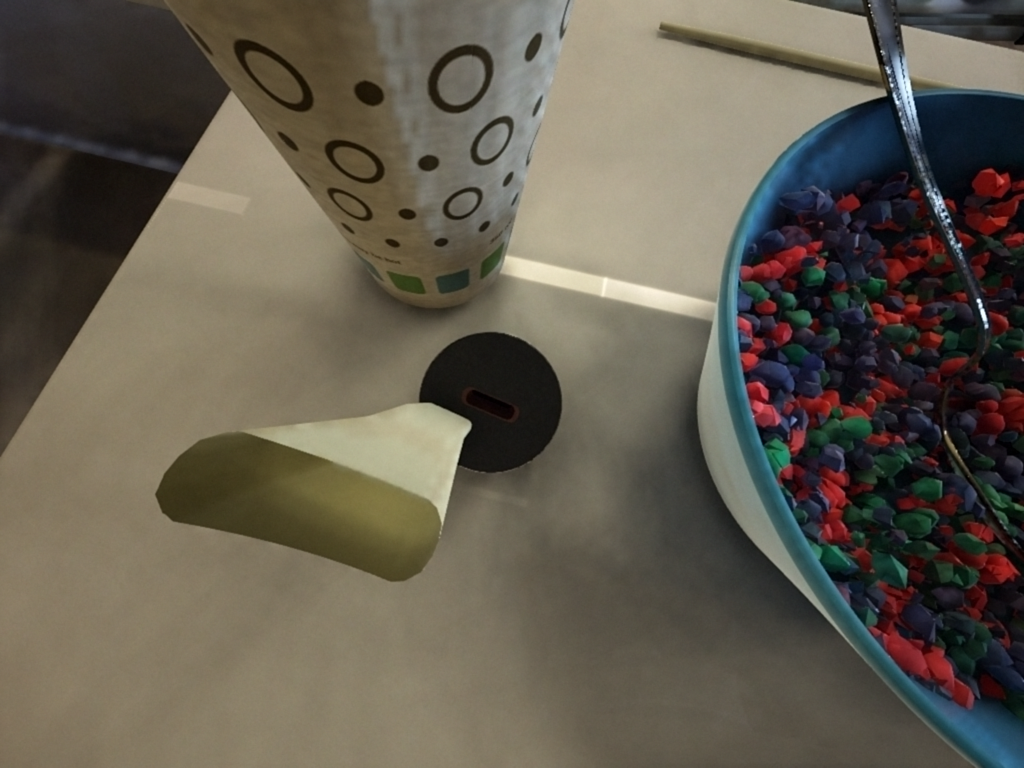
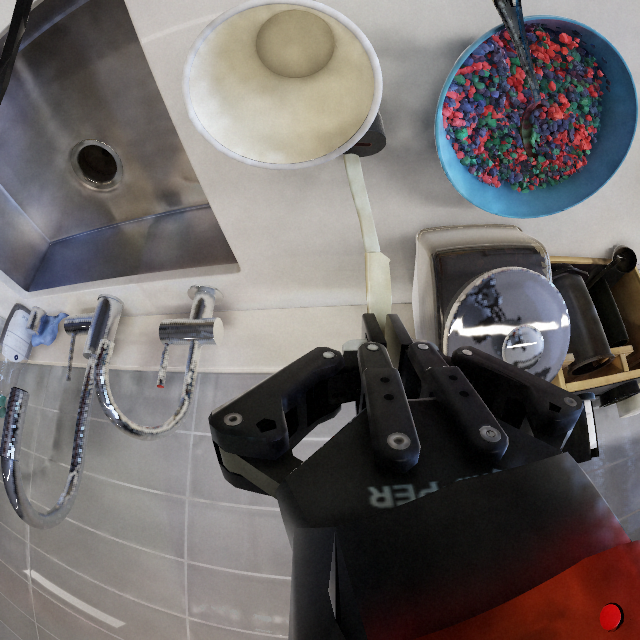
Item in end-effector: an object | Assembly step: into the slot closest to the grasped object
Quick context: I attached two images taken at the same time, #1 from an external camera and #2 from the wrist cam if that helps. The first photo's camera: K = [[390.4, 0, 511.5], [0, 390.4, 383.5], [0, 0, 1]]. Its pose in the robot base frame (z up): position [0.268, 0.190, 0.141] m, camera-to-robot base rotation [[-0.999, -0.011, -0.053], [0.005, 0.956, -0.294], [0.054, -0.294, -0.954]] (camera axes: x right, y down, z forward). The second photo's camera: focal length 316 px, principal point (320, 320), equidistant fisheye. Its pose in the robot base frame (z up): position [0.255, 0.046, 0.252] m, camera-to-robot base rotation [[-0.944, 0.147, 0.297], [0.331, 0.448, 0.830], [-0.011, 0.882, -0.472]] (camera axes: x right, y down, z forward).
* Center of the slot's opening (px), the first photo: (490, 404)
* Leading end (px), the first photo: (448, 417)
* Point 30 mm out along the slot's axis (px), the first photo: (480, 438)
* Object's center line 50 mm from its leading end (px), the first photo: (399, 429)
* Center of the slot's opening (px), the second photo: (362, 144)
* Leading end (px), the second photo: (350, 154)
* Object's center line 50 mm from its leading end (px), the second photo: (359, 208)
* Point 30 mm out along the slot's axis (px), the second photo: (367, 179)
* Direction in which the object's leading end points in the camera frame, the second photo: [-0.07, -0.96, 0.26]
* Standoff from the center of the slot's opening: 5 mm
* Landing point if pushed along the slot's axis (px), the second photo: (349, 148)
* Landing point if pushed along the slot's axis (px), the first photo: (451, 413)
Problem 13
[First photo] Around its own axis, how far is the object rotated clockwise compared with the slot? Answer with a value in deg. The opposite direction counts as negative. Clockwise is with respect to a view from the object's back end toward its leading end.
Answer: +2
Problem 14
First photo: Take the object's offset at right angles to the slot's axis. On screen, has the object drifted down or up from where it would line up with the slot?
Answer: Down
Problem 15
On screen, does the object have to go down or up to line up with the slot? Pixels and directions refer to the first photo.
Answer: Up
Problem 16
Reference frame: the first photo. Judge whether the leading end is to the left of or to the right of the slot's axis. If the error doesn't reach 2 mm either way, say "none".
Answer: Left
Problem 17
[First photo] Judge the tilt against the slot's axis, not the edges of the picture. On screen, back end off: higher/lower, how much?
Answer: Higher, 11°
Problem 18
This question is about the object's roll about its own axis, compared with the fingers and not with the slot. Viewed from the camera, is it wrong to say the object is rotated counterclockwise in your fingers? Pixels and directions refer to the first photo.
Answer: Yes
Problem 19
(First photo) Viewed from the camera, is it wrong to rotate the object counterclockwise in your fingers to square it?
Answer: No
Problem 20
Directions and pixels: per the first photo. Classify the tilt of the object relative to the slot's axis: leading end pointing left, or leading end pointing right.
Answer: Left
